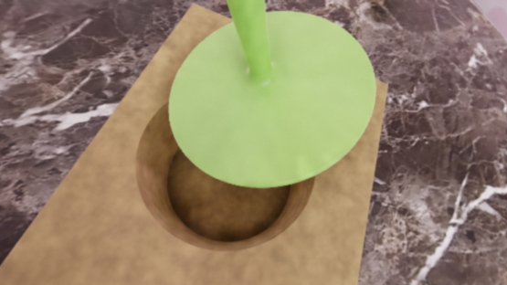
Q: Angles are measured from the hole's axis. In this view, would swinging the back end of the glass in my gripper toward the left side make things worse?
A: Yes
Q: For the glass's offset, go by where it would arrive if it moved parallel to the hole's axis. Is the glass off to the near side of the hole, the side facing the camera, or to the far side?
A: far
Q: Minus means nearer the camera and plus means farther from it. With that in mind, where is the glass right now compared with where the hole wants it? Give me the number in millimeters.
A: +21.2 mm
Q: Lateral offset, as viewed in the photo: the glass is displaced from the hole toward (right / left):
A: Right
